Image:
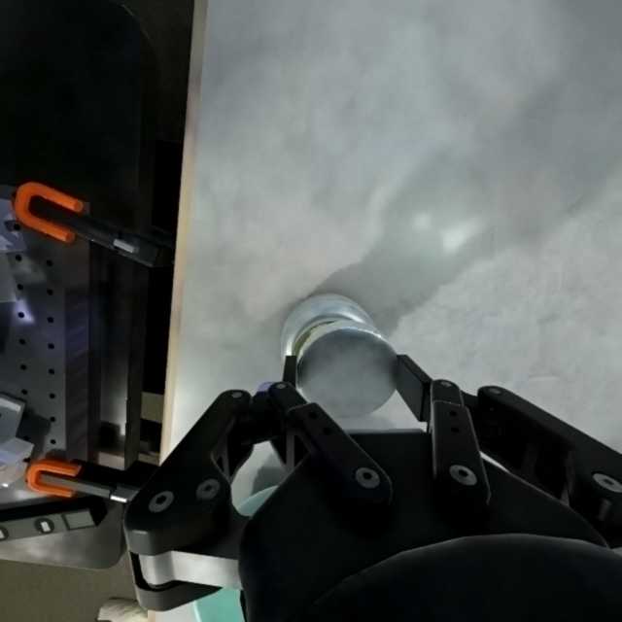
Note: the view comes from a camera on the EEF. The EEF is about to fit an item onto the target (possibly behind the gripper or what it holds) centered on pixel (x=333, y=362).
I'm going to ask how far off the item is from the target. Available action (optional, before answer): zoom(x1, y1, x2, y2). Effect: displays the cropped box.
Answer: zoom(250, 270, 440, 460)
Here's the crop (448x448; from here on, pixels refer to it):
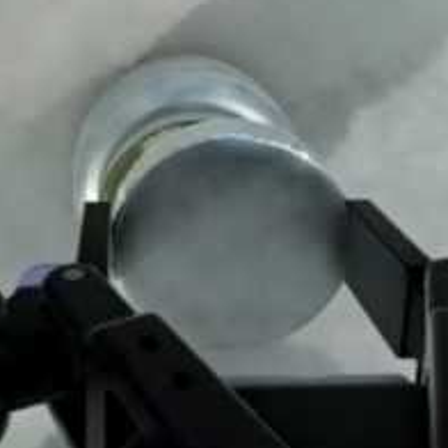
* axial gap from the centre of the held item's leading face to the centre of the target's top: 10 mm
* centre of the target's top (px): [197, 218]
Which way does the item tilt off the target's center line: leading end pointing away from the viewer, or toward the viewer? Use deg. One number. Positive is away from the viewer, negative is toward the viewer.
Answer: -5
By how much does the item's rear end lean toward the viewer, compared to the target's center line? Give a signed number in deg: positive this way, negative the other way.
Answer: -5
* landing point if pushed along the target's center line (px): [220, 212]
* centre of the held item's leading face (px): [225, 226]
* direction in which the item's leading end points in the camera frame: [-0.02, -0.30, 0.95]
